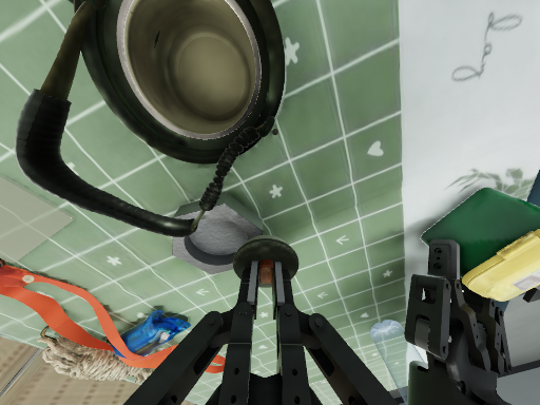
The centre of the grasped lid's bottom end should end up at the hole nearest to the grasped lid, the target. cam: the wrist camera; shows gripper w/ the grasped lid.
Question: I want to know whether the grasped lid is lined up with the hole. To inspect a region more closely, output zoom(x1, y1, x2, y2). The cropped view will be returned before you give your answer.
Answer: zoom(100, 70, 400, 370)
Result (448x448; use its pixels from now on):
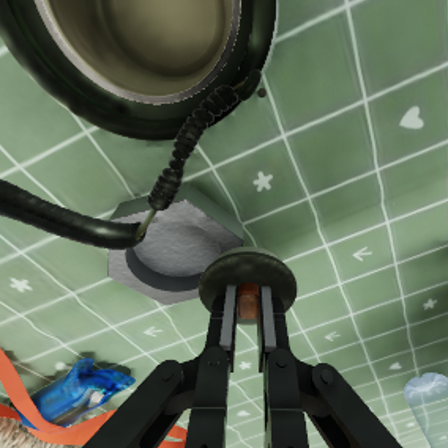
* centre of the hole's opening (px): (174, 259)
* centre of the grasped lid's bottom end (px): (248, 276)
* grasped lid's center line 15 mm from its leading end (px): (248, 294)
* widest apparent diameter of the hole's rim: 97 px
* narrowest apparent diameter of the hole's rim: 70 px
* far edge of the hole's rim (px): (175, 291)
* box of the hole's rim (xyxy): [125, 221, 221, 291]
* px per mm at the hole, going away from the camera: 1.2
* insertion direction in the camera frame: [-0.10, -0.50, 0.86]
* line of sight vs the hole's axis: 44 deg
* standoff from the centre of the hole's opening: 10.4 mm
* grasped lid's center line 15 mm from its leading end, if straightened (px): (250, 295)
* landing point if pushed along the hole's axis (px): (247, 264)

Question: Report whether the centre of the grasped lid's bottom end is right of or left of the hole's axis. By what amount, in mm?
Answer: right, 47.1 mm

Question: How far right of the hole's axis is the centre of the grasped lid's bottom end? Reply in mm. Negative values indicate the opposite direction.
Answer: 47.1

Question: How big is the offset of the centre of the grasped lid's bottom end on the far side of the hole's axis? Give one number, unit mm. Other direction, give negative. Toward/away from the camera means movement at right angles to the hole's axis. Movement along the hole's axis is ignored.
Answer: 2.9

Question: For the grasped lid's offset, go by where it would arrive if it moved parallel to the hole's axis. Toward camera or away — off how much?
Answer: 2.9 mm away from the camera.

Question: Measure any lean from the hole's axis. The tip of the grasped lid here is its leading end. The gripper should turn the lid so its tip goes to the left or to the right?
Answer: So the tip goes to the left.
